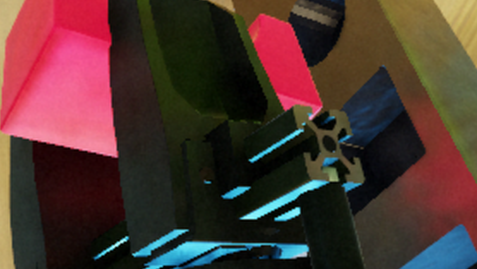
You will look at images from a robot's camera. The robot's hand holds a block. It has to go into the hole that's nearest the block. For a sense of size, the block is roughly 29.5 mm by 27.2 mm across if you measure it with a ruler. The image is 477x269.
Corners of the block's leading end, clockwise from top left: (292,23), (325,107), (249,186), (227,101)
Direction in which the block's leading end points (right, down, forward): [0.83, 0.25, 0.50]

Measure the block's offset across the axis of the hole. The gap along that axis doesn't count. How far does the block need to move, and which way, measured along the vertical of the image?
3.7 mm toward the bottom

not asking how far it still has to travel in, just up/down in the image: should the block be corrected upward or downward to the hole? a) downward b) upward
a
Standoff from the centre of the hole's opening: 32.4 mm

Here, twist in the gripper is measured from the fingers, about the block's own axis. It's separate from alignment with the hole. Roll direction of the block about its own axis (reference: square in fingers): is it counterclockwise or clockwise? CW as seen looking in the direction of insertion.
Counterclockwise
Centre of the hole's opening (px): (364,143)

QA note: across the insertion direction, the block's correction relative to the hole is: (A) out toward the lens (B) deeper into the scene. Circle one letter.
B
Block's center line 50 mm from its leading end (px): (70,45)
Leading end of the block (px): (271,104)
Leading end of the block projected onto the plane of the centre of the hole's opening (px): (371,131)
